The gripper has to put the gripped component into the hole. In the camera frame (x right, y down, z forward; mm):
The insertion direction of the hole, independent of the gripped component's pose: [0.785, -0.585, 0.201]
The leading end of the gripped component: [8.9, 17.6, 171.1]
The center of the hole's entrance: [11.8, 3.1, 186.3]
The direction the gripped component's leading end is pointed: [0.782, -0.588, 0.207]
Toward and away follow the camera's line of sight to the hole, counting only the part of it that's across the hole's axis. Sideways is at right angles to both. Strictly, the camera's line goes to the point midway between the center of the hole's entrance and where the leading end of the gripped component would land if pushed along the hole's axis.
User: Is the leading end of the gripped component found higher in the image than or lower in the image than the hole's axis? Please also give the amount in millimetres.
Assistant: lower, 10.9 mm
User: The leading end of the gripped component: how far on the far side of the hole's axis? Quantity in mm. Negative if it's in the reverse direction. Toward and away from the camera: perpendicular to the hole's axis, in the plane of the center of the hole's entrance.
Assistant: -11.8
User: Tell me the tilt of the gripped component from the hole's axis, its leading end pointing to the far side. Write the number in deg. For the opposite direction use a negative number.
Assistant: 0
